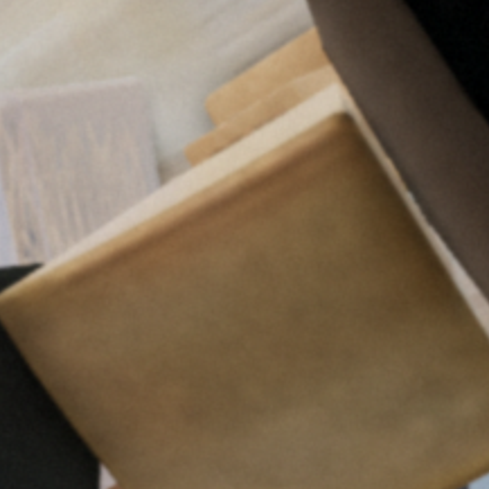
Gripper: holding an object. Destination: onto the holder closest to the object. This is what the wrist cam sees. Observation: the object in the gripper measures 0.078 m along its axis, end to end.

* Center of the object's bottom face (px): (304, 218)
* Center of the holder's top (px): (270, 176)
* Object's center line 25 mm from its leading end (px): (298, 251)
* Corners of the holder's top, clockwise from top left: (178, 149), (292, 78), (369, 202), (249, 264)
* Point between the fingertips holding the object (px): (173, 170)
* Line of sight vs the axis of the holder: 22 degrees
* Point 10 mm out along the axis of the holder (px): (256, 187)
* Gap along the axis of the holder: 0.54 cm
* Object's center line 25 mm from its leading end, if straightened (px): (271, 260)
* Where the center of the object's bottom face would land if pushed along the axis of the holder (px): (310, 210)
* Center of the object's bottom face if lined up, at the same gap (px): (263, 182)
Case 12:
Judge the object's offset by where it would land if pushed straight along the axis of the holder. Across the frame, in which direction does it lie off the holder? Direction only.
right
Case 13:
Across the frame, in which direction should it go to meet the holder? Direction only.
left
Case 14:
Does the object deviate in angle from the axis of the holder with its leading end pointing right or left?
Left
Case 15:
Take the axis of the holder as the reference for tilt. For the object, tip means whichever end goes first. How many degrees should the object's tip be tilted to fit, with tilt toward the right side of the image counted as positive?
11°
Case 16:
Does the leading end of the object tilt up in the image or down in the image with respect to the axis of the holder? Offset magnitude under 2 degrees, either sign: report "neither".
Down
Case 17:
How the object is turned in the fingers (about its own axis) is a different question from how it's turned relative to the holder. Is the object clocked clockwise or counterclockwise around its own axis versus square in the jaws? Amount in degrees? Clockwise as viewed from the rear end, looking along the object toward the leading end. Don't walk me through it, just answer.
0 degrees
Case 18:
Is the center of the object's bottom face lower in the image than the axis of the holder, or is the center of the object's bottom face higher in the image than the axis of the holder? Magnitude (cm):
0.73 cm lower
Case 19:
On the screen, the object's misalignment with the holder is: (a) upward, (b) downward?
(b) downward
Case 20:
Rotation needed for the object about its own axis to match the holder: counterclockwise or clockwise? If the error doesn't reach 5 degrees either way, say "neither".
neither
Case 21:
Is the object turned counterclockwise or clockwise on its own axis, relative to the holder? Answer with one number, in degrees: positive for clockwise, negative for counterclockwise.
0
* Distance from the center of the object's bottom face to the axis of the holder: 1.16 cm
